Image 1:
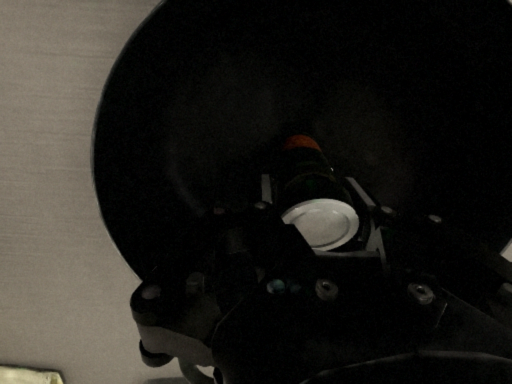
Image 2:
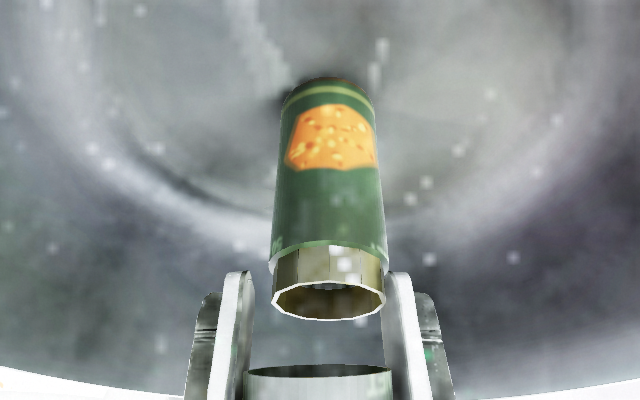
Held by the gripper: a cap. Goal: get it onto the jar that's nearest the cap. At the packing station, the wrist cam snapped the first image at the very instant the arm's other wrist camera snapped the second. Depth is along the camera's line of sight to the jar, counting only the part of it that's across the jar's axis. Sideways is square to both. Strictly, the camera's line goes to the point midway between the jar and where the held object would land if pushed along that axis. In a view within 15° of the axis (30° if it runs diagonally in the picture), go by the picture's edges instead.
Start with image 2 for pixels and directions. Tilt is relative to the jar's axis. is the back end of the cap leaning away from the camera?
yes
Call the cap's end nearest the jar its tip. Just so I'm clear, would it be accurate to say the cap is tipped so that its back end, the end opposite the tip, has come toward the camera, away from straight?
No
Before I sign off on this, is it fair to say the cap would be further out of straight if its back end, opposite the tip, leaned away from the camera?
Yes
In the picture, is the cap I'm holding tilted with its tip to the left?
Yes
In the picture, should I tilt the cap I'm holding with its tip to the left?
No
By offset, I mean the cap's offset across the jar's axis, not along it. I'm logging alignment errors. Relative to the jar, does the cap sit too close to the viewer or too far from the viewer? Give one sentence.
It sits too close to the viewer.
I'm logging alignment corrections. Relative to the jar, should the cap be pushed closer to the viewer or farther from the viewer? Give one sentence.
It should be pushed farther from the viewer.
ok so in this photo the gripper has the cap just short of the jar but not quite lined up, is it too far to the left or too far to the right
too far to the left
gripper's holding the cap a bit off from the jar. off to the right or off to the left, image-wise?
to the left
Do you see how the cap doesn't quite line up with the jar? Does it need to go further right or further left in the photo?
It needs to go further right.
